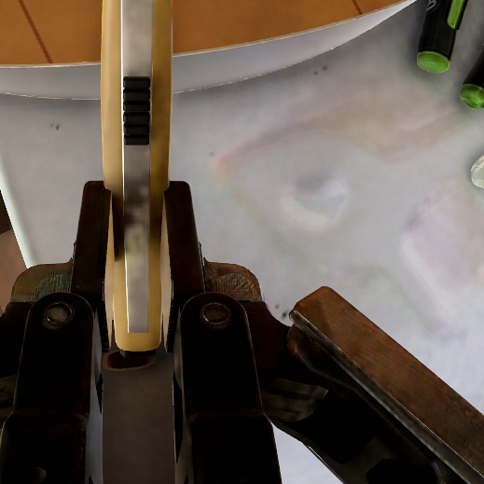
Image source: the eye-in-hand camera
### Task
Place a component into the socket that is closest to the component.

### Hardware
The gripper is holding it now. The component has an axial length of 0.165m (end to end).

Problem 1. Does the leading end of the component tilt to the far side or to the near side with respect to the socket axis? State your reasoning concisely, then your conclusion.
If it were straight, the component would be seen about 50° from end-on
It's seen about 36° from end-on
Its rear end leans 50 - 36 = 14° to the near side, so its leading end points to the far side
Answer: far side
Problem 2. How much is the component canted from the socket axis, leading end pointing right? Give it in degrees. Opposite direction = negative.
-7
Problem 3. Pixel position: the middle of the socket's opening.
(129, 358)
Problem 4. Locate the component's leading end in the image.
(138, 350)
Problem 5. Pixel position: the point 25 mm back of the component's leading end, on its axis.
(137, 301)
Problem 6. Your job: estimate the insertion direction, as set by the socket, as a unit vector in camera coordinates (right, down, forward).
[0.14, 0.91, 0.39]
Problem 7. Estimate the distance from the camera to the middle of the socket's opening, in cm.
16.0 cm
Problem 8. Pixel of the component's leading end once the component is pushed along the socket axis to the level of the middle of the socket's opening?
(140, 358)
